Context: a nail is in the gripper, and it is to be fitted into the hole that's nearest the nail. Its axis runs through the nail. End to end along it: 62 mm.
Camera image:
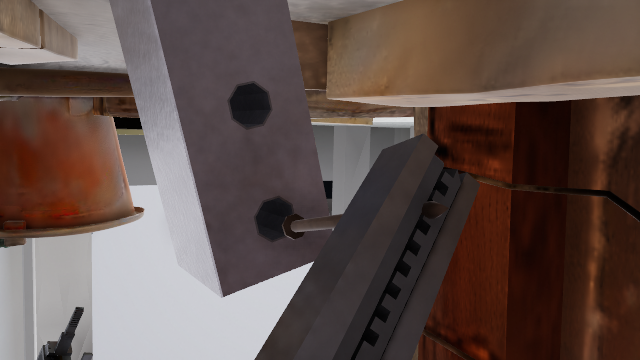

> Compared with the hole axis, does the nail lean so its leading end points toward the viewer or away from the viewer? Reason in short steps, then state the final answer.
Leading end at (293, 226)
50 mm back along its center line: (405, 213)
If it were straight, that would be at (422, 270)
The difference has a component of 29.1 px toward the viewer
At about 4.33 px/mm, that's 29.1 / 4.33 = 6.7 mm
Its rear end leans asin(6.7 / 50) = 8° that way, so its leading end points away from the viewer
Answer: Away
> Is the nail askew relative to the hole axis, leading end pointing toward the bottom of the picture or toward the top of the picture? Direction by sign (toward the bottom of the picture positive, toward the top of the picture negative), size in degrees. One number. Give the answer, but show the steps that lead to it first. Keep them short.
Leading end at (293, 226)
50 mm back along its center line: (405, 213)
If it were straight, that would be at (422, 270)
The difference has a component of 48.1 px toward the top of the picture
At about 5.64 px/mm, that's 48.1 / 5.64 = 8.5 mm
Its rear end leans asin(8.5 / 50) = 10° that way, so its leading end points toward the bottom of the picture
Answer: 10
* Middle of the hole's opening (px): (275, 219)
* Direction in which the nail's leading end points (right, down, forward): [-0.44, 0.12, 0.89]
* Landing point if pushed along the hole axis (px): (273, 219)
